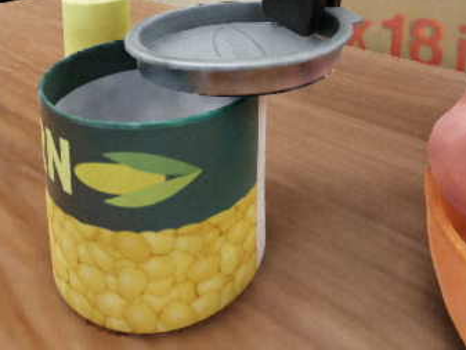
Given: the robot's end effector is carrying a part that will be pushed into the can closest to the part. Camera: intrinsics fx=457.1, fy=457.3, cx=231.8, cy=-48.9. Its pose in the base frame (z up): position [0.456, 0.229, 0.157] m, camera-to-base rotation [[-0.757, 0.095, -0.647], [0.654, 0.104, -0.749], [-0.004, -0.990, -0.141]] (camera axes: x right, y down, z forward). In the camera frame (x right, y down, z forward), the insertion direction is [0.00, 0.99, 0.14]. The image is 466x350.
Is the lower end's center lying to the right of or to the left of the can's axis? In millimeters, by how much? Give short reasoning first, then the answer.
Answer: Lower end at [238, 54], can at [156, 69]
Gap along the axis ≈ 3.1 mm
Pushed straight in, it lands at [238, 64]
Its miss has a component of 82.0 px to the right
Scale that way ≈ 3.36 px/mm
Offset = 82.0 / 3.36 = 24.4 mm
=> 24.4 mm right
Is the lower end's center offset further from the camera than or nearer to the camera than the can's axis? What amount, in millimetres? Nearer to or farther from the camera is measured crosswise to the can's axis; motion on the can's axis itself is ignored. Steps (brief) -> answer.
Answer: Lower end at [238, 54], can at [156, 69]
Gap along the axis ≈ 3.1 mm
Pushed straight in, it lands at [238, 64]
Its miss has a component of 1.6 px further from the camera
Scale that way ≈ 1.3 px/mm
Offset = 1.6 / 1.3 = 1.2 mm
=> 1.2 mm further
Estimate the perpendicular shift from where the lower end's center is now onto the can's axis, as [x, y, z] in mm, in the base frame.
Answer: [20.4, -13.5, 0.0]
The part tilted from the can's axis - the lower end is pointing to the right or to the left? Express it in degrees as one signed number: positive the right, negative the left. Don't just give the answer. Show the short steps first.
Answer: Lower end at [238, 54]
10 mm back along its center line: [237, 22]
If it were straight, that would be at [238, 22]
The difference has a component of 0.9 px to the left
At about 3.34 px/mm, that's 0.9 / 3.34 = 0.3 mm
Its back end leans asin(0.3 / 10) = 2° that way, so its lower end points to the right
=> 2
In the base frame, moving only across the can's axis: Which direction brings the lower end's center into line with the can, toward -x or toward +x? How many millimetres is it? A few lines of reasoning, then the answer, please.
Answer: Move to the right ≈ -24.4 mm, along [-0.81, 0.59, 0.00]
Move further from the camera ≈ -1.2 mm, along [-0.59, -0.81, 0.00]
x: -24.4 × -0.81 + -1.2 × -0.59 = 20.5 mm
=> 20.5 mm +x
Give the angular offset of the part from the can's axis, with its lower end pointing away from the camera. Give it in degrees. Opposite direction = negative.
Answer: -1
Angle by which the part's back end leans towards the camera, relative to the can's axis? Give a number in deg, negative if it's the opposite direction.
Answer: -1
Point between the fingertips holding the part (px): [298, 17]
